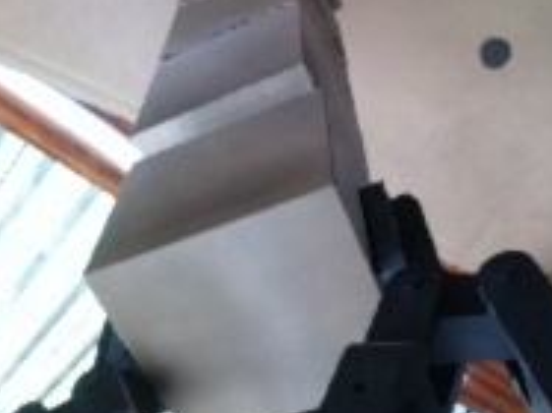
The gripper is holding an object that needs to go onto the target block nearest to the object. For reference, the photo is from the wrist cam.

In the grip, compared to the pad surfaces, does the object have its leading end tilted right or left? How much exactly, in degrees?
0°

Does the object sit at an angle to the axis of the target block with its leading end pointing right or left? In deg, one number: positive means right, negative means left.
+1

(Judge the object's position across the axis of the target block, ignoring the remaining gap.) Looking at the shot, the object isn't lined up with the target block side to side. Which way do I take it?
Left

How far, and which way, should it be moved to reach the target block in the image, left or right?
4 mm left

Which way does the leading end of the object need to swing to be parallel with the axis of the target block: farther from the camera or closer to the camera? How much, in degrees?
6° closer

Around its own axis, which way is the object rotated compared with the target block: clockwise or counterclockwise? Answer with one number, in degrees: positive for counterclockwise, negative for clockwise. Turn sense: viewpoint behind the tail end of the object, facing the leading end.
-1

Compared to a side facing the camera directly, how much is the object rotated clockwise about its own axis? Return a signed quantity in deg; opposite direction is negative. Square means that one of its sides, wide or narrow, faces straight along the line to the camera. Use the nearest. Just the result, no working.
-26

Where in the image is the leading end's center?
(268, 213)

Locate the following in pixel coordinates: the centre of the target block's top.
(256, 180)

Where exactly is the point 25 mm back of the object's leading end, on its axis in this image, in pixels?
(265, 258)

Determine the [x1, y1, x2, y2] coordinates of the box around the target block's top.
[127, 61, 379, 279]

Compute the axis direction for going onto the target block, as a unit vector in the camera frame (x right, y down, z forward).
[0.08, -0.52, 0.85]

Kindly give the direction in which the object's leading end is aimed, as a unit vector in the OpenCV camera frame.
[0.09, -0.43, 0.90]

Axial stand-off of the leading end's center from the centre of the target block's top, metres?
0.018 m

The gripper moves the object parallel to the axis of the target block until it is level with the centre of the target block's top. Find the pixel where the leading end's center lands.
(268, 180)

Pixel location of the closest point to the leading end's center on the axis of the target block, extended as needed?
(255, 213)

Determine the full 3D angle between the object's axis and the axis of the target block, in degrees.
6
